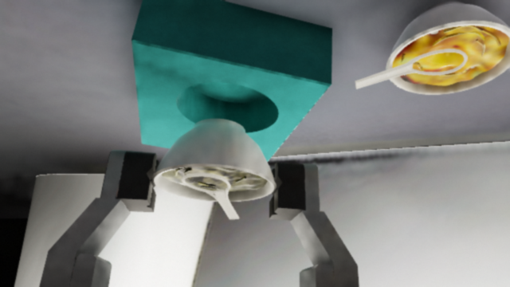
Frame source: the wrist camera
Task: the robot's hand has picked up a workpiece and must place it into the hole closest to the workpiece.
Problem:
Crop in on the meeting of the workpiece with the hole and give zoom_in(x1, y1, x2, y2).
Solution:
zoom_in(100, 0, 340, 240)
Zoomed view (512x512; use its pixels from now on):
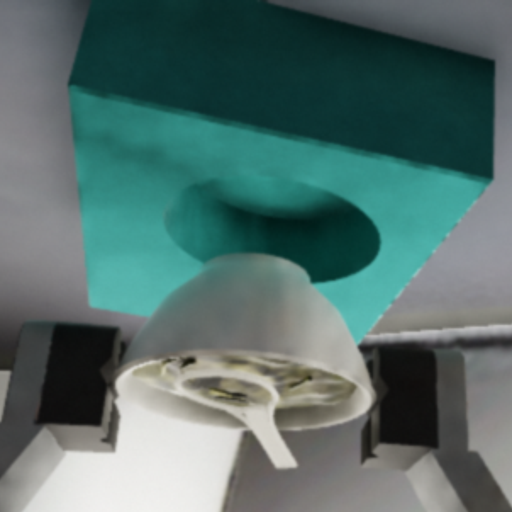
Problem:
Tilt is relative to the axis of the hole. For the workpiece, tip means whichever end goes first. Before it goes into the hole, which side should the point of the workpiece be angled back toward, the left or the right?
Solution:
It should be angled back toward the right.
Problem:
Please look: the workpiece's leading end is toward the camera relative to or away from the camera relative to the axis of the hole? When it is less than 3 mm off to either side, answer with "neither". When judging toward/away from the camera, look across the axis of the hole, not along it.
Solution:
toward
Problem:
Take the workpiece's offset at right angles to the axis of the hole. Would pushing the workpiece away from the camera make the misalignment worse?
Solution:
No
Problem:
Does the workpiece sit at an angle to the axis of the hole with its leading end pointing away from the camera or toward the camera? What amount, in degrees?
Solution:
0 degrees
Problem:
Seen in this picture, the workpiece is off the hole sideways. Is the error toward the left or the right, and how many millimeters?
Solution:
Toward the left, 2.1 mm
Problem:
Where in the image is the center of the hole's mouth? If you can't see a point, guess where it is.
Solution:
(272, 236)
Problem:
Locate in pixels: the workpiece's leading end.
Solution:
(254, 278)
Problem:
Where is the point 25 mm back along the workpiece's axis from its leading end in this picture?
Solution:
(243, 417)
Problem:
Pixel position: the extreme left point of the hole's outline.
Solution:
(163, 220)
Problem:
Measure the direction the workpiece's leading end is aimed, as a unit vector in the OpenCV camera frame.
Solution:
[0.03, -0.92, 0.40]
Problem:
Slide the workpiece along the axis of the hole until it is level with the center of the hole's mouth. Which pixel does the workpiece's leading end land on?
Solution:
(264, 208)
